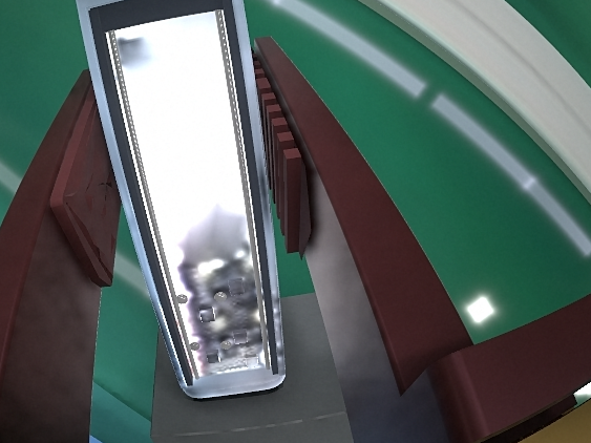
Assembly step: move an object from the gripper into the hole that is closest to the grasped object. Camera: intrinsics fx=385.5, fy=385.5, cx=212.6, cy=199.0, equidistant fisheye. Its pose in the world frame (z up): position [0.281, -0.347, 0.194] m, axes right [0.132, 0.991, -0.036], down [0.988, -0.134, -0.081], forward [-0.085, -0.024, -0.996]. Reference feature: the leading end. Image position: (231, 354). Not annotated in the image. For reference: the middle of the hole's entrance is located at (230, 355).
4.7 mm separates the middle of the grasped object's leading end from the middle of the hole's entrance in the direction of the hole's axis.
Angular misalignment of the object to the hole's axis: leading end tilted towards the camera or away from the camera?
towards
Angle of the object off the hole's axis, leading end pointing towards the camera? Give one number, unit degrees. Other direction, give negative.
6
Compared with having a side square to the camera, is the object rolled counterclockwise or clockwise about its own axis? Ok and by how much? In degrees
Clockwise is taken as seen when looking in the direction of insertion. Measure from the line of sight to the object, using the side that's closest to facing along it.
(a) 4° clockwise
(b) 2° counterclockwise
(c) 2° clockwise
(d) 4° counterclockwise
a
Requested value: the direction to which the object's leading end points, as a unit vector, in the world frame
[0.88, 0.03, -0.47]
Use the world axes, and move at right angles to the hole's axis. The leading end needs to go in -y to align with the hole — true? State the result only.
yes
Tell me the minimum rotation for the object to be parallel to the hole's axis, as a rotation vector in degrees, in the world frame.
[-1, 6, -2]
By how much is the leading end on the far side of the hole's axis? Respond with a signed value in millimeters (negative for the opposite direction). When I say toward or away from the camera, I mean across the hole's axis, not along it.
-3.3
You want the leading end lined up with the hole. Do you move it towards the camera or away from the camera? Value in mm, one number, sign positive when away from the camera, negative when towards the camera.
3.3
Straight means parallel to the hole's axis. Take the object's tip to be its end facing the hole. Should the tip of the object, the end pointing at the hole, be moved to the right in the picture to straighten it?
No
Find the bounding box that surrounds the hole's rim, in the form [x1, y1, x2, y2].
[182, 313, 285, 403]
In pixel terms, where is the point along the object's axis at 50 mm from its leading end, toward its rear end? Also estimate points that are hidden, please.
(203, 209)
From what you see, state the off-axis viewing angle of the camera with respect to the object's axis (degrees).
44°
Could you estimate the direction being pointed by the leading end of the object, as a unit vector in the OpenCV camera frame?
[0.16, 0.90, 0.39]
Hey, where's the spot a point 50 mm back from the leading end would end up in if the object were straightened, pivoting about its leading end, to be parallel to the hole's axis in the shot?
(210, 218)
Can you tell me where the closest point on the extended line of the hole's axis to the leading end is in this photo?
(228, 346)
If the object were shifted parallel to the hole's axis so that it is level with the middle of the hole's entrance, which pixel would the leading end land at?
(232, 363)
